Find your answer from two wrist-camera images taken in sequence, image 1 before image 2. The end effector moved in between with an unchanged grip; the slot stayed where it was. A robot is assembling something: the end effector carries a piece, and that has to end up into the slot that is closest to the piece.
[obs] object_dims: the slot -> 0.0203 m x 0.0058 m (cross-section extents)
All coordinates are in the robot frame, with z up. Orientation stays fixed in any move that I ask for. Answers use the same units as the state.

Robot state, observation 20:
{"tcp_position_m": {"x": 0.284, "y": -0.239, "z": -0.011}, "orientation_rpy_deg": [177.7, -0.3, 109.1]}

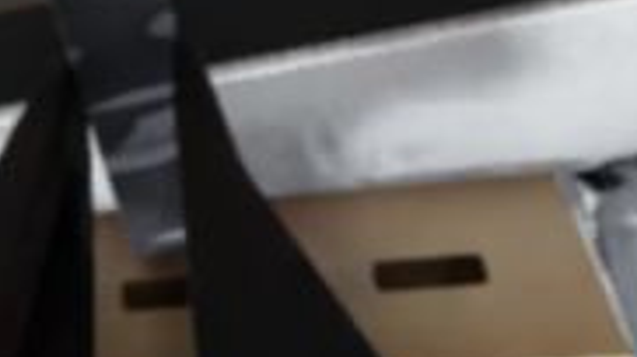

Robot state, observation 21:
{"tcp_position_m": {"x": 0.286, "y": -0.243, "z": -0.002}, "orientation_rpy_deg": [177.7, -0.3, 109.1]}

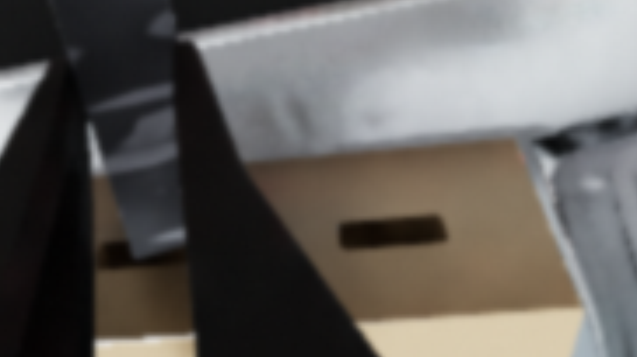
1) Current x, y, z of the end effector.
{"x": 0.286, "y": -0.243, "z": -0.002}

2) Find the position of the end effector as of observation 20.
{"x": 0.284, "y": -0.239, "z": -0.011}
